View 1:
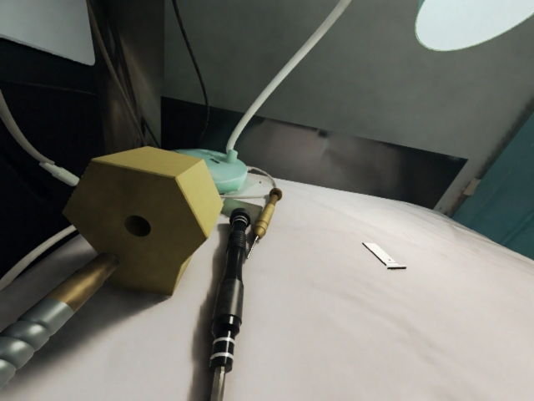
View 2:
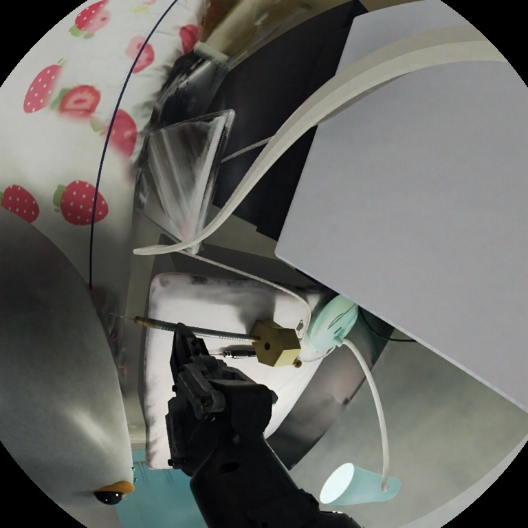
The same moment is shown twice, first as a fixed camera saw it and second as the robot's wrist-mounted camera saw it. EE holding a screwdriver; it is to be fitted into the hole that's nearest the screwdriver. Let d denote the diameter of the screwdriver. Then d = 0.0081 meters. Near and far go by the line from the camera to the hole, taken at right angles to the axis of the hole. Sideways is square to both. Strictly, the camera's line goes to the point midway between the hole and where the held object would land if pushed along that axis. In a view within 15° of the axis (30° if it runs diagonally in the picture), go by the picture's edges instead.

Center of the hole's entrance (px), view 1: (137, 226)
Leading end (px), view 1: (111, 257)
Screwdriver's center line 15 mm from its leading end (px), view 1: (68, 297)
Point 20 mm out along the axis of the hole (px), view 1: (91, 266)
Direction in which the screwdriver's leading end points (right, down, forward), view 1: [0.02, -0.45, 0.89]
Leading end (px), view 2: (259, 339)
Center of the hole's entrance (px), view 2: (267, 346)
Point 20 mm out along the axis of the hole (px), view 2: (254, 346)
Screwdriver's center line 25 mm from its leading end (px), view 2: (241, 337)
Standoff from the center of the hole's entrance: 8.2 mm
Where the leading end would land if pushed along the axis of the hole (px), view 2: (264, 339)
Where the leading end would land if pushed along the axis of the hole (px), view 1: (128, 242)
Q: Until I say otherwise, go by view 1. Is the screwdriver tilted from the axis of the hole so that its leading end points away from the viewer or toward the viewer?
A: Toward
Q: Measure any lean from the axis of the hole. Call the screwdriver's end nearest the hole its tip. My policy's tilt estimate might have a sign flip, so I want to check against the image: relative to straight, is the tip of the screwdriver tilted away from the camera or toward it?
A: The tip is tilted toward the camera.
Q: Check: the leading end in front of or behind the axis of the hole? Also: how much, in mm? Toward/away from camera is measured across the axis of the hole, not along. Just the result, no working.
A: 9.4 mm behind
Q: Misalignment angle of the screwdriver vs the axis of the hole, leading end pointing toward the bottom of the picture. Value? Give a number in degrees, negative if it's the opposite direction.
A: 0
